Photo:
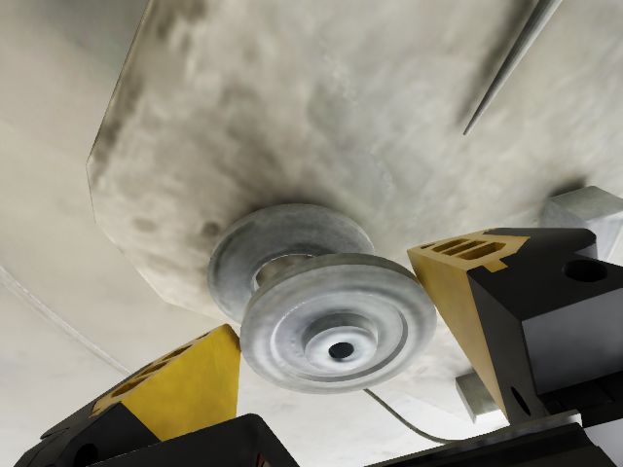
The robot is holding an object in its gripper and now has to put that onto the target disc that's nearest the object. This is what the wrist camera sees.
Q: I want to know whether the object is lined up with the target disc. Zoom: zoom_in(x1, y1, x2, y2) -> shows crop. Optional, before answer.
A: zoom_in(160, 117, 510, 467)
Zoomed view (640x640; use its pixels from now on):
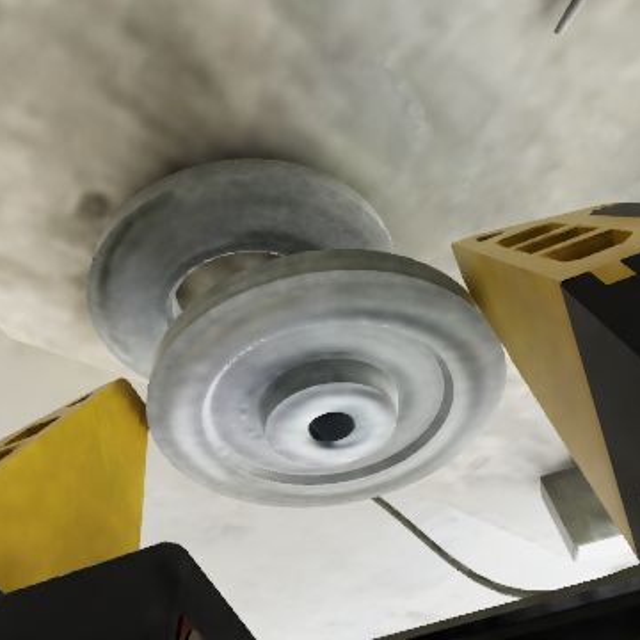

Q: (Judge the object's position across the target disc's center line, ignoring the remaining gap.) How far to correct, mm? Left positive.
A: 19 mm

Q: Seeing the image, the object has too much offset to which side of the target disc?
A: The right
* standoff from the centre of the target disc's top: 25 mm

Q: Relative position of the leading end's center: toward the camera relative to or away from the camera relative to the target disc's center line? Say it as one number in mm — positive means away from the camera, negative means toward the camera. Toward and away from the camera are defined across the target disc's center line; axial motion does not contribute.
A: 7

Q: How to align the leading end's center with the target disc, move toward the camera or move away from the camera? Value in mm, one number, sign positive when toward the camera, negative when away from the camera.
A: 7

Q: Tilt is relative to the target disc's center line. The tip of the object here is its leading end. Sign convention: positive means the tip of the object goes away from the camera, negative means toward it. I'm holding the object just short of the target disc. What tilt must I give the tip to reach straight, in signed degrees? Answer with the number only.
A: -4

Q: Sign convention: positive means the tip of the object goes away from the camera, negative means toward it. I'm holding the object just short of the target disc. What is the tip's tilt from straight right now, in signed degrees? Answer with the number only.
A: 4
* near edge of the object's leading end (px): (313, 250)
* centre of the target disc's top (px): (249, 313)
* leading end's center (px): (324, 386)

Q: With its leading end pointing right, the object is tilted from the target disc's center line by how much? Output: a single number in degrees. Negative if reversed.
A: 1

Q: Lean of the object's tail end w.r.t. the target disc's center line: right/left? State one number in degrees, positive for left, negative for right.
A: 1
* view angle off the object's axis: 52°
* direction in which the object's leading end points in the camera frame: [-0.07, -0.53, 0.85]
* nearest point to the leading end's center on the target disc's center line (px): (253, 380)
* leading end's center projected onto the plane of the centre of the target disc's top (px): (311, 320)
